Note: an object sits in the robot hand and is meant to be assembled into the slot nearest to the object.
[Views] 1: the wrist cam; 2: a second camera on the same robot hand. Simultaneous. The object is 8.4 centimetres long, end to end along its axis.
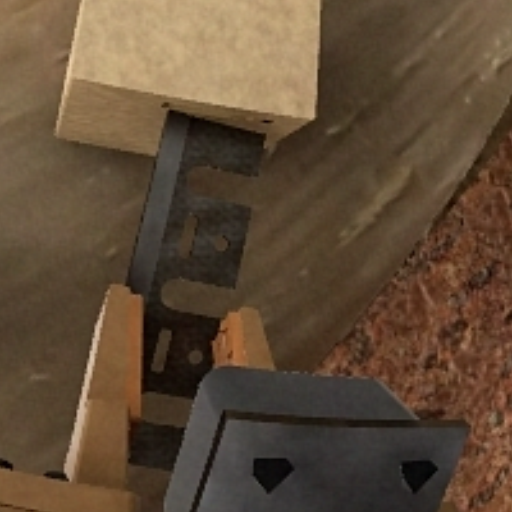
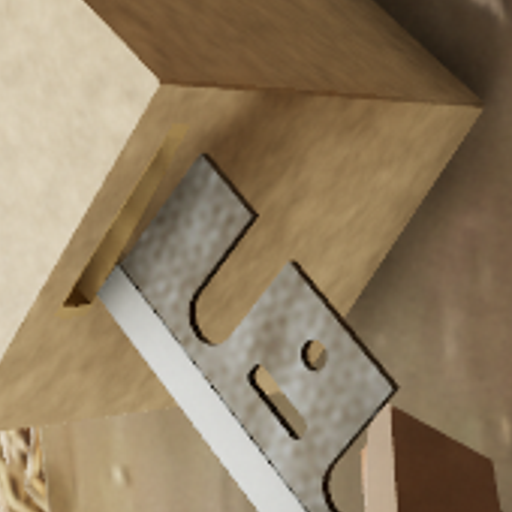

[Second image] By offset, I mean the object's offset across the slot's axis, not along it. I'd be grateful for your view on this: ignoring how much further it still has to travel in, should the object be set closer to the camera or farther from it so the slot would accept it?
closer
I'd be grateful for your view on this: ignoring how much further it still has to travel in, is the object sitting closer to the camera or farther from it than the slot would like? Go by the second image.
farther
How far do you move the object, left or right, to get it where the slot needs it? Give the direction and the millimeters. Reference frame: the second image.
2 mm left
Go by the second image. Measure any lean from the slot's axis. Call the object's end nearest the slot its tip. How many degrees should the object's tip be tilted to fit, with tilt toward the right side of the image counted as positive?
-3°
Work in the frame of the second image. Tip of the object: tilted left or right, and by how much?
Right by 3°
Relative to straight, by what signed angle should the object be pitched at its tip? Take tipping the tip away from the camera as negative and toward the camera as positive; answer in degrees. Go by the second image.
-4°
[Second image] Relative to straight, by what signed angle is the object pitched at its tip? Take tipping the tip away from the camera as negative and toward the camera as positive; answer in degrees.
+4°
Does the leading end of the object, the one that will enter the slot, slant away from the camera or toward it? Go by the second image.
toward
